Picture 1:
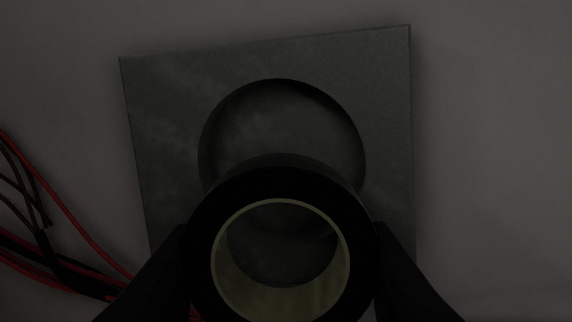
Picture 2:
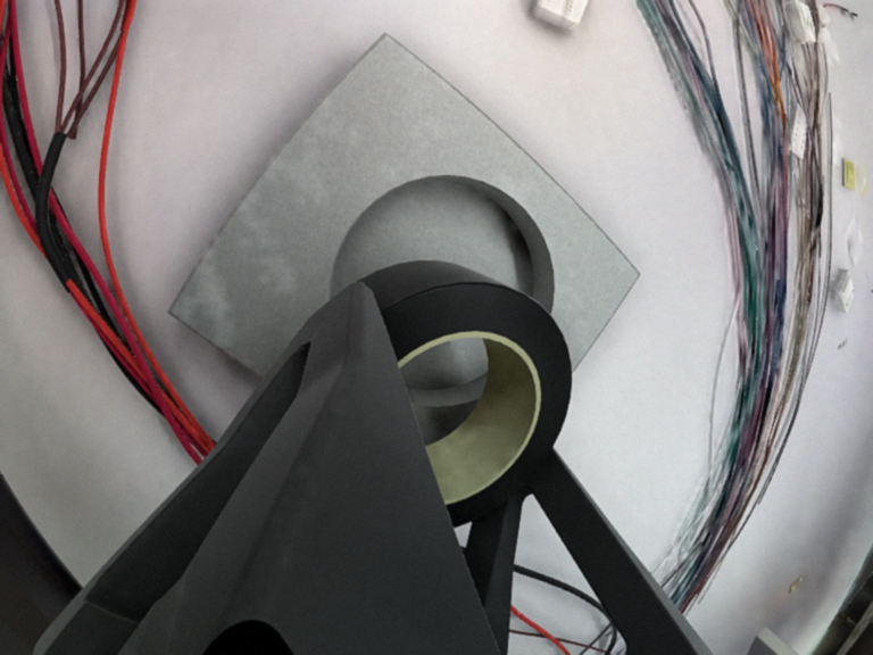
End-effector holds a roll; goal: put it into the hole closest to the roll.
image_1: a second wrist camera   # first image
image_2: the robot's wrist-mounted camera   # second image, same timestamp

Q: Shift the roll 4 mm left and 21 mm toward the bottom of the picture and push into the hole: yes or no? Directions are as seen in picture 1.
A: No. That move goes the wrong way. Tilt the roll's tail end 11° left, pivoting on its leading end. Shift the roll 4 mm left and 21 mm toward the top of the picture. Then slide it straight in.
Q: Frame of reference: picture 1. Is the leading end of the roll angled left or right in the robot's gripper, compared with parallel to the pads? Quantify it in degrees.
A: 0°
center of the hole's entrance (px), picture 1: (277, 166)
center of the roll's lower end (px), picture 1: (282, 236)
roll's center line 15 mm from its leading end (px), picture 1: (280, 256)
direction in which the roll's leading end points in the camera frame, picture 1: [0.02, -0.20, 0.98]
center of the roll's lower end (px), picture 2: (417, 382)
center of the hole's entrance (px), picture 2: (450, 295)
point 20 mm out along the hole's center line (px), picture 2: (477, 308)
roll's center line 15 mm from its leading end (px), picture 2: (444, 413)
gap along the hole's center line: 13 mm
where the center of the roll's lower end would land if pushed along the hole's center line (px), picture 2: (407, 366)
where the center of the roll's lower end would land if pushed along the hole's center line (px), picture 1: (289, 223)
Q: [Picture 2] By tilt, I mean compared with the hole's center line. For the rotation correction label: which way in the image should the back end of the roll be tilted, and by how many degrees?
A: Left, 9°
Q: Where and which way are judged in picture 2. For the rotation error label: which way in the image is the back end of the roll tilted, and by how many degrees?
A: Right, 9°
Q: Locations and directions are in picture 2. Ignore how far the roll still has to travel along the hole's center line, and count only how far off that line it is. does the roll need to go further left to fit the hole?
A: no
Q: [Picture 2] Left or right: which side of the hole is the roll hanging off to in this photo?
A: left
